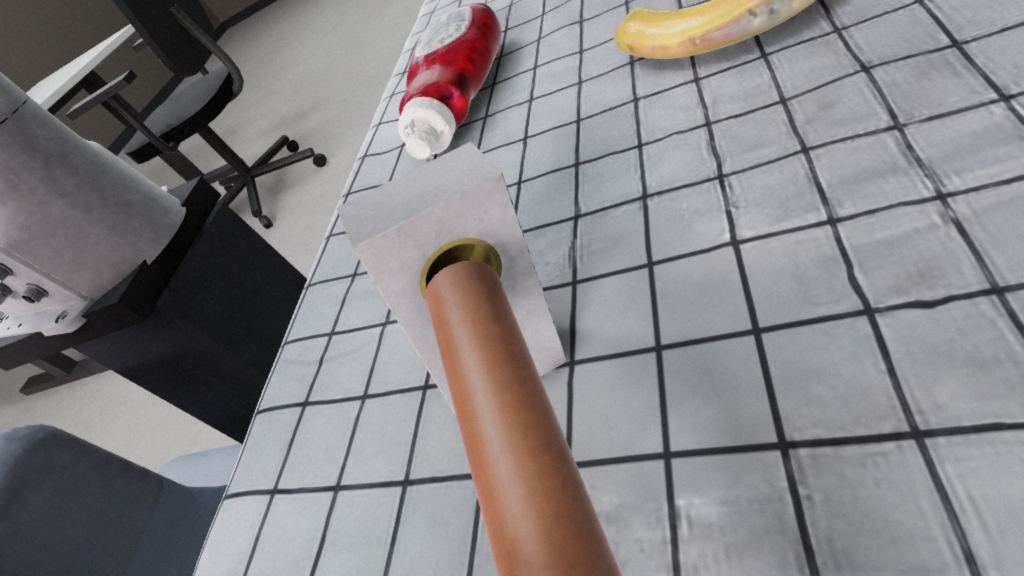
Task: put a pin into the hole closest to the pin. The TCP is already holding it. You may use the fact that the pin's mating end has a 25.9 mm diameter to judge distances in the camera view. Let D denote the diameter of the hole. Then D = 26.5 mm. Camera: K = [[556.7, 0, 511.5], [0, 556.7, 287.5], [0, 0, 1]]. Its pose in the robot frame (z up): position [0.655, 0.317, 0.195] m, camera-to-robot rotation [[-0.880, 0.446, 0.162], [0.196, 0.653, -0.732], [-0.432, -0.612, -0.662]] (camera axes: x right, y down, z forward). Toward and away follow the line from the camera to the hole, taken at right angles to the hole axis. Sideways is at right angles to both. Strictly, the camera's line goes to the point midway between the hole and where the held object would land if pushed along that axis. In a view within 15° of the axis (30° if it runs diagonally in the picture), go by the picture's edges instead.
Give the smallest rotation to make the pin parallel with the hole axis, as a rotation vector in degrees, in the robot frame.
[4, 1, 10]
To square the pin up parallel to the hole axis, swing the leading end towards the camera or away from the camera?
away
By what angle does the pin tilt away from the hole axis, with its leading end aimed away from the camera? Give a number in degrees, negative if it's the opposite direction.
-5
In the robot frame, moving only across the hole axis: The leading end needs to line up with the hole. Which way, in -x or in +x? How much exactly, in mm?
1.8 mm -x
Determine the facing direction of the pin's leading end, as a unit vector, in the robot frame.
[0.07, -0.99, 0.07]
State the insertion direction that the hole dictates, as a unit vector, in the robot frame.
[0.24, -0.97, 0.00]
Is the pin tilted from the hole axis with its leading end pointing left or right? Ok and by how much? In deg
10 deg right
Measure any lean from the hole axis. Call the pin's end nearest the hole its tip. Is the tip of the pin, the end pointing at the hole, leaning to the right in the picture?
Yes
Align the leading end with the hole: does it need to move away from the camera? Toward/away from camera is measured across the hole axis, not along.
yes
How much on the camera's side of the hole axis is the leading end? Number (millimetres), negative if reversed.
2.7
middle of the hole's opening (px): [461, 276]
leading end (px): [462, 288]
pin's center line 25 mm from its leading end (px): [480, 342]
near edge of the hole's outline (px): [445, 250]
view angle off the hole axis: 38 deg
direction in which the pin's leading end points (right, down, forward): [-0.29, -0.66, 0.69]
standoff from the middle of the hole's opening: 9.3 mm
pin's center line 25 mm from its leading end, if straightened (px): [489, 331]
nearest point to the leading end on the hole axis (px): [470, 290]
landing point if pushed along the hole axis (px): [453, 274]
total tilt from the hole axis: 11 deg
